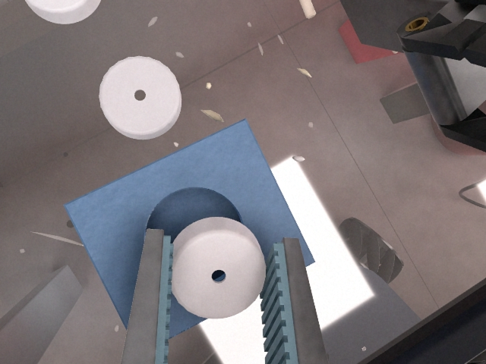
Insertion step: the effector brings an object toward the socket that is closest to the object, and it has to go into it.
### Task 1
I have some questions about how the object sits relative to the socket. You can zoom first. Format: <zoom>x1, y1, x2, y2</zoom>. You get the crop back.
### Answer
<zoom>120, 144, 340, 364</zoom>
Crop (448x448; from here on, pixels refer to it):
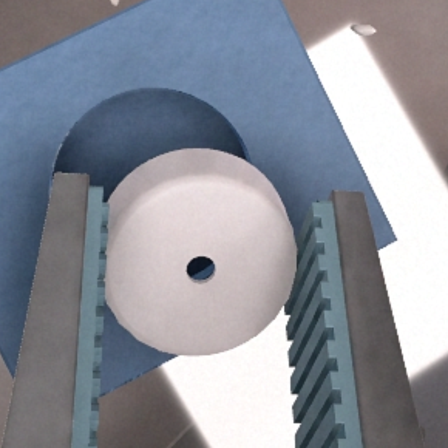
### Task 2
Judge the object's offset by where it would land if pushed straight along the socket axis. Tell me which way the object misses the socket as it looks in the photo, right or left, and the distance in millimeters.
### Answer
Right, 6.1 millimeters
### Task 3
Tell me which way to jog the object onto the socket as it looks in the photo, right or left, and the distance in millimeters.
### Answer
Left, 6.1 millimeters
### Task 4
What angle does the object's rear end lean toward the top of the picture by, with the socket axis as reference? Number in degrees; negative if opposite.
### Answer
-14
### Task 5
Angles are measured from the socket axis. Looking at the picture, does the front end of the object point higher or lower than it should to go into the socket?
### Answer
higher
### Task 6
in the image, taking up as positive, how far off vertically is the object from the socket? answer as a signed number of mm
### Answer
-6.8 mm
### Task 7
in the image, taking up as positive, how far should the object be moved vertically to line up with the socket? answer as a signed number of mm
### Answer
+6.8 mm
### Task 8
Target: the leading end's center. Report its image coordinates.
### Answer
[194, 239]
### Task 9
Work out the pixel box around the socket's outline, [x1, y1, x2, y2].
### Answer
[48, 87, 255, 293]
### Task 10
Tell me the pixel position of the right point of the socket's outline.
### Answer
[255, 189]
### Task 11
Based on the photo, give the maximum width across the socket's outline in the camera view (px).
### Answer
208 px
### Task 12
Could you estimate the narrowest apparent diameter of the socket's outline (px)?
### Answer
203 px
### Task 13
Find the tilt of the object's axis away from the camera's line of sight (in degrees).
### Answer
23 degrees
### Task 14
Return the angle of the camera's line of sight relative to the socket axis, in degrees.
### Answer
6 degrees
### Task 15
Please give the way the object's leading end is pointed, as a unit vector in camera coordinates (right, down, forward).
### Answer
[-0.14, -0.23, 0.96]
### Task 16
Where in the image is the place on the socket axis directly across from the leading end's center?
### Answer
[155, 197]
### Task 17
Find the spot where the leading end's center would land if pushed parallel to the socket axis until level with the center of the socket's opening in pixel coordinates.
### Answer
[189, 230]
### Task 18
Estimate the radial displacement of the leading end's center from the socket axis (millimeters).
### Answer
9.2 mm
